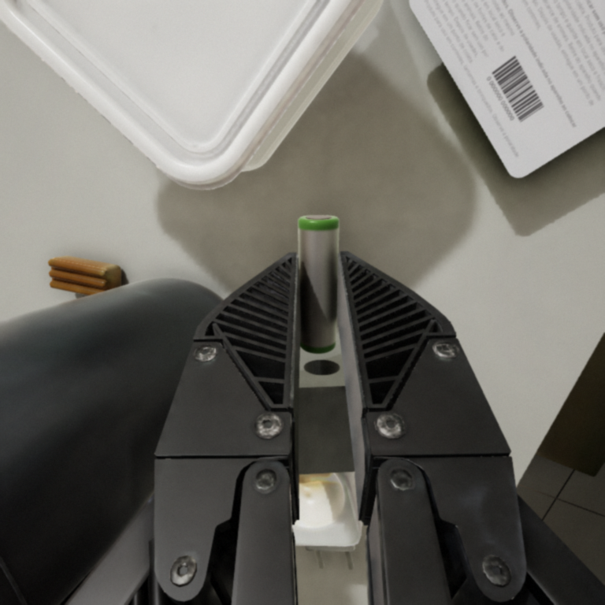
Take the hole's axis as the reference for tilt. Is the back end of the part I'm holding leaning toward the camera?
Yes.

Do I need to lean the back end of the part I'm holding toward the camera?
No.

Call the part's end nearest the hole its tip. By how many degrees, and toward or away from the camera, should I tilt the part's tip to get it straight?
6.7 degrees, toward the camera.

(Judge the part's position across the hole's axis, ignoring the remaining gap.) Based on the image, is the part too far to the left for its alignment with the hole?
Yes

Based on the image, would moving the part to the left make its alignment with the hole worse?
Yes

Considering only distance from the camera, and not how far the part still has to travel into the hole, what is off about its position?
It is too close to the camera
